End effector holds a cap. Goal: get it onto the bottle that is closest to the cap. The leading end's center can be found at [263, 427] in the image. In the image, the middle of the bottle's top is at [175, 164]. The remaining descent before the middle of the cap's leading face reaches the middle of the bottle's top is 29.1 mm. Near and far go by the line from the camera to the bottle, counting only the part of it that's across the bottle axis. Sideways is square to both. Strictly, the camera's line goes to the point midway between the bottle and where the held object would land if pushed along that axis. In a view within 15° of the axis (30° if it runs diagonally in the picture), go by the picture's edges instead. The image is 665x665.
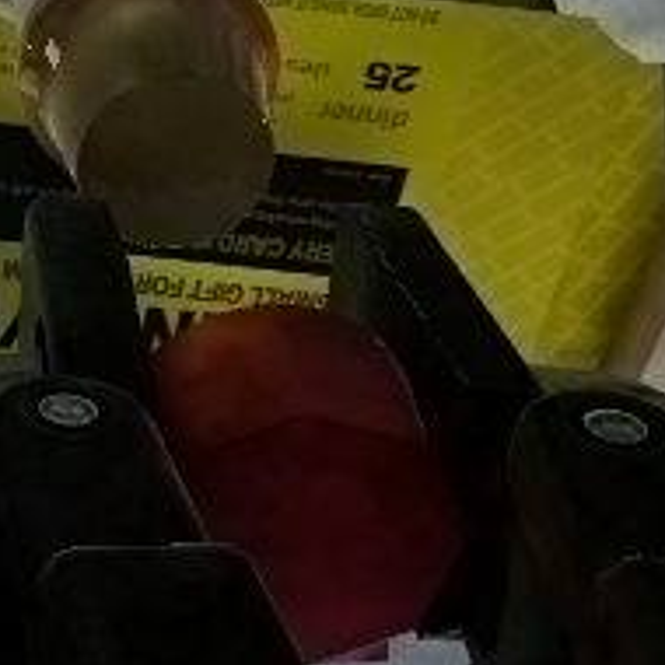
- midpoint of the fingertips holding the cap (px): [210, 292]
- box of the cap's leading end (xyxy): [116, 304, 412, 542]
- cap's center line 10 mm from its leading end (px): [288, 507]
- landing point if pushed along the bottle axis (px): [205, 239]
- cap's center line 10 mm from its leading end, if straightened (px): [288, 508]
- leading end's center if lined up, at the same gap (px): [229, 343]
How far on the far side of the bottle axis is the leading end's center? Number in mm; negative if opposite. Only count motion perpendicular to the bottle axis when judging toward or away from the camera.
8.7
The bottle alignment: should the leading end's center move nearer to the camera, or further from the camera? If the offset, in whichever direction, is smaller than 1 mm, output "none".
nearer
